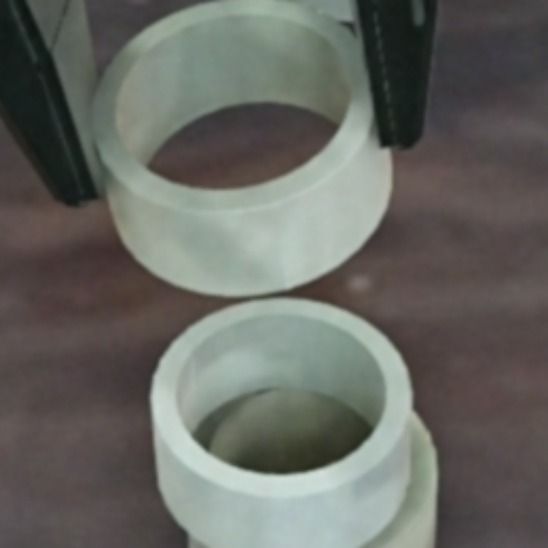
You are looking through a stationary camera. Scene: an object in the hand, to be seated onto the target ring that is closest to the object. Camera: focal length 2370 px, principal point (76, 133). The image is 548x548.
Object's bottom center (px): (251, 186)
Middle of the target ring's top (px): (280, 392)
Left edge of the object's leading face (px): (112, 201)
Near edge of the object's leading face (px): (256, 297)
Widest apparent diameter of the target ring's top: 260 px
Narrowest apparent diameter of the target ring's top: 200 px
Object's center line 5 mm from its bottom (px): (241, 142)
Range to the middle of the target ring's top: 19.5 cm
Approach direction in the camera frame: [0.08, 0.72, 0.69]
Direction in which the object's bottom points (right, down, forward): [0.19, 0.66, 0.73]
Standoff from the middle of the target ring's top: 22.7 mm
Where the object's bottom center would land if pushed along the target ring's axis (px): (259, 382)
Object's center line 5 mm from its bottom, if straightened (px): (248, 138)
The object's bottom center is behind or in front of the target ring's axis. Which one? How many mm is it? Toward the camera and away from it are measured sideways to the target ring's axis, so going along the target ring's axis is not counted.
1.1 mm behind
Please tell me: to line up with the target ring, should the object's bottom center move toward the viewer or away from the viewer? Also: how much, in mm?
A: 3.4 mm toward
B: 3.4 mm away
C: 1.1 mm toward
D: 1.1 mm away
C
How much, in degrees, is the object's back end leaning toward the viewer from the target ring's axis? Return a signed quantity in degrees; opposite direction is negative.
5
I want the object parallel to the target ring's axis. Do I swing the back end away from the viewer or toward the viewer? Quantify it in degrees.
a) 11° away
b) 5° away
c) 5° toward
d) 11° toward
b
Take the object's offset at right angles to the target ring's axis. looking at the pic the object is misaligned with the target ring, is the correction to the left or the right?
to the right
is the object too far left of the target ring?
yes
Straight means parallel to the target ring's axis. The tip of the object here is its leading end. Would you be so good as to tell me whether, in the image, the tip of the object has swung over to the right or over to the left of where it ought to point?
It has swung 6° over to the right.
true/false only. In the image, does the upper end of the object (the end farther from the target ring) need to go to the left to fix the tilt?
false
